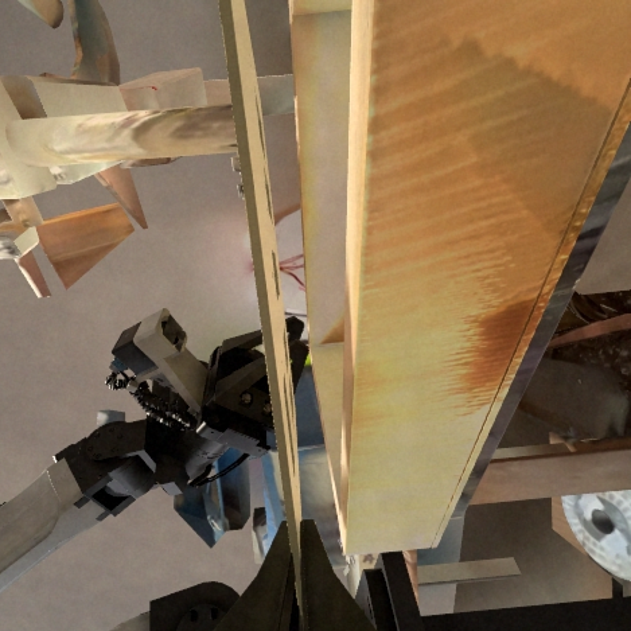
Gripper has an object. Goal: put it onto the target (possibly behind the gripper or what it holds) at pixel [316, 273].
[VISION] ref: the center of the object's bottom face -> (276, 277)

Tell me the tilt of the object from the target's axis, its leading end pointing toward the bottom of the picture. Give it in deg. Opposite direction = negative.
-1

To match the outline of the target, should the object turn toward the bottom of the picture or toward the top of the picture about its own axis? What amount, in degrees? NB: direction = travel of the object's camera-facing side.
23° down

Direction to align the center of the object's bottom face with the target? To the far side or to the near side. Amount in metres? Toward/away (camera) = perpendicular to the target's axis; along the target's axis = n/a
Unclear from this view: somewhere between 0.0210 m to the near side and 0.0040 m to the far side. A closer look or another angle would help.

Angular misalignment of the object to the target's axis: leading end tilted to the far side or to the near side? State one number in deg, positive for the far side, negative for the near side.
-1

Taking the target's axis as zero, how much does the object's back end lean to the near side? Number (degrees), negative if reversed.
-1

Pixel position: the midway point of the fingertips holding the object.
(299, 533)

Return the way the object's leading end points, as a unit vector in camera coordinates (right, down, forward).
[0.99, -0.11, -0.03]

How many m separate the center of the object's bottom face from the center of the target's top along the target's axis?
0.0178 m

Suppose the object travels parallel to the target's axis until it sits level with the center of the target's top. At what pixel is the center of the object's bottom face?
(314, 273)
